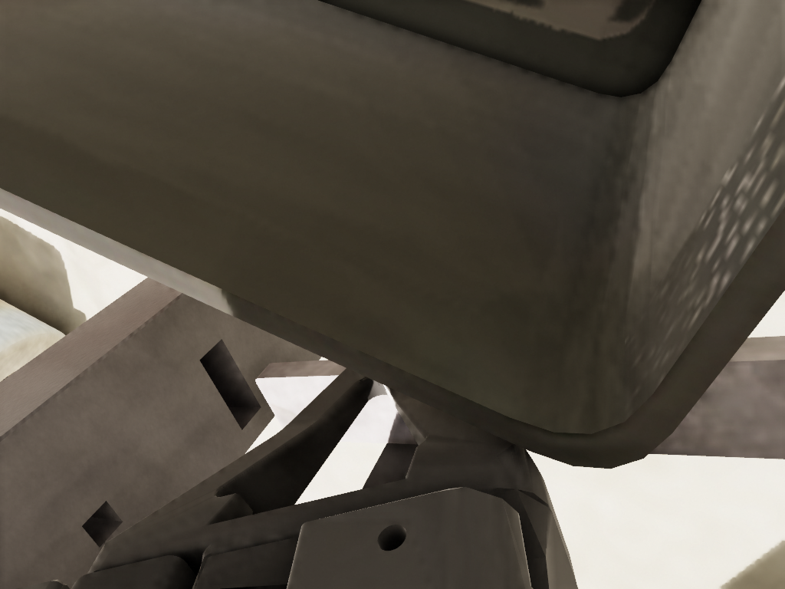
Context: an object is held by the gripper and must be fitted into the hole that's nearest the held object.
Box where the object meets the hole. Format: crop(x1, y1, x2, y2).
crop(100, 240, 430, 570)
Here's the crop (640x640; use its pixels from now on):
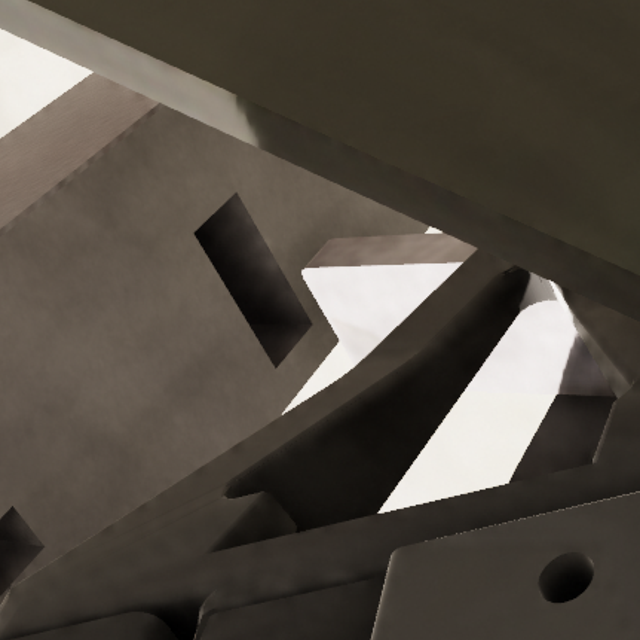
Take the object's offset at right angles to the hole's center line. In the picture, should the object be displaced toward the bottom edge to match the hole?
No
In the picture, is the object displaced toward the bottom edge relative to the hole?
Yes
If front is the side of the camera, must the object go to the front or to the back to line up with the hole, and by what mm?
To the front, 2.4 mm.
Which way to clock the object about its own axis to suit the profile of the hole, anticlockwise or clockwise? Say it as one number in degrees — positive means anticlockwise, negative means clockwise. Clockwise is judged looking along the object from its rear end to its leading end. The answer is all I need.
-1
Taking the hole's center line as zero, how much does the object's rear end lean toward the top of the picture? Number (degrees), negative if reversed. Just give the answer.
0
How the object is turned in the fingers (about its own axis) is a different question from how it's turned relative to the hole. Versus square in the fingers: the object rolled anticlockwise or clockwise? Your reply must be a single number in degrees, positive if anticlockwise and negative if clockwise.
0
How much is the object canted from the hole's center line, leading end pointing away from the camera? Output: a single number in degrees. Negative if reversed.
+1
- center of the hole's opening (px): [256, 281]
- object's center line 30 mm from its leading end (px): [503, 313]
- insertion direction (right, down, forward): [-0.85, 0.10, 0.51]
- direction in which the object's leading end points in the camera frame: [-0.85, 0.10, 0.52]
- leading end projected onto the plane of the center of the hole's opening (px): [266, 315]
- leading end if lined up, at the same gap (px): [335, 278]
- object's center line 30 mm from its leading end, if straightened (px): [505, 311]
